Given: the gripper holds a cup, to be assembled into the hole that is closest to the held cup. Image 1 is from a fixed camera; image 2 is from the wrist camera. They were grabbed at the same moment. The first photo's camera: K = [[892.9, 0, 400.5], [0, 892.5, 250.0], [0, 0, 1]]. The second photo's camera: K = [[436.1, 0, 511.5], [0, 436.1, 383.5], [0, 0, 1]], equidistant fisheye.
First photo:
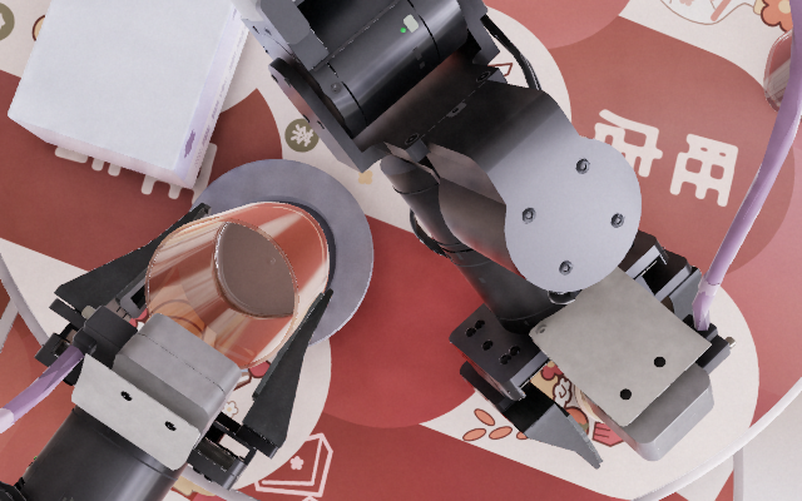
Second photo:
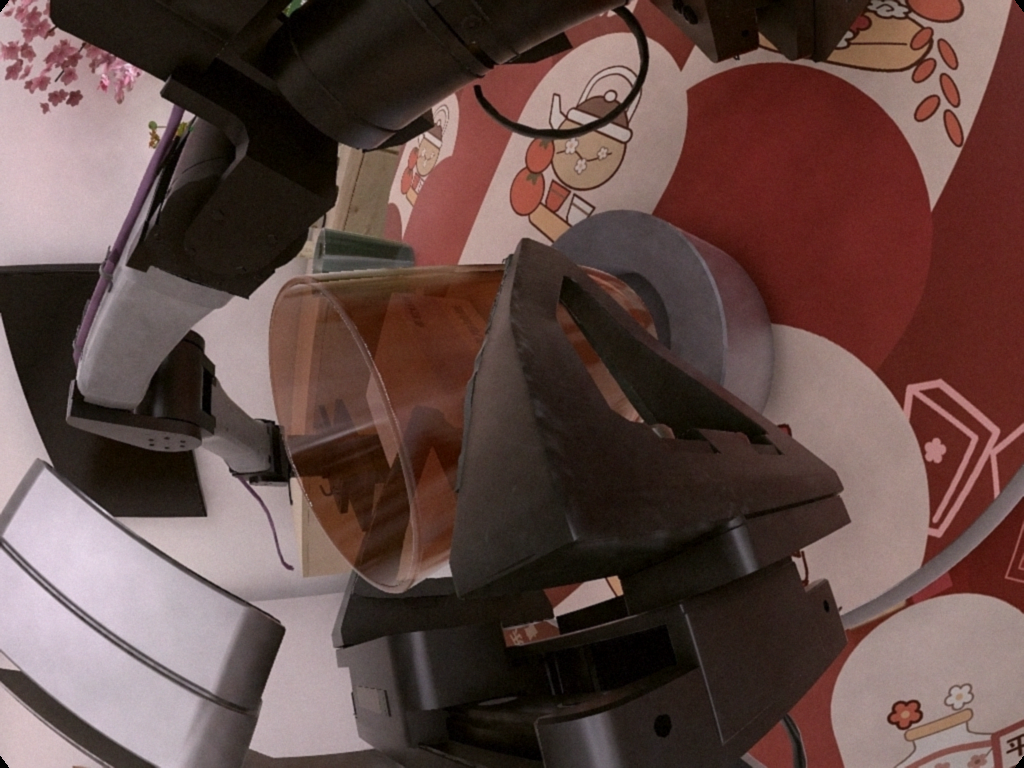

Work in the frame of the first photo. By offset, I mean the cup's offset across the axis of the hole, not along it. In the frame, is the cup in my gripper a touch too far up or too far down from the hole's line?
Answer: down
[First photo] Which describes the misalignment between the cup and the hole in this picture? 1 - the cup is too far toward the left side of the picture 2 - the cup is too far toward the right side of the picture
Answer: 1
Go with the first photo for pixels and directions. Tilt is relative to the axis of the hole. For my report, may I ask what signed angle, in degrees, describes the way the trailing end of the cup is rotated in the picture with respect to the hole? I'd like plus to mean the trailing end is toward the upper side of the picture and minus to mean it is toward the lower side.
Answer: -15°
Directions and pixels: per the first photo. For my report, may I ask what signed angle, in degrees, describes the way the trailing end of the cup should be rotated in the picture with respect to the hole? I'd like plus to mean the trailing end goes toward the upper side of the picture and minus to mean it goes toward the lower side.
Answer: +15°
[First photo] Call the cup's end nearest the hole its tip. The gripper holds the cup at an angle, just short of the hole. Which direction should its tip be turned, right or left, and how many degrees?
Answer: Left, 10 degrees
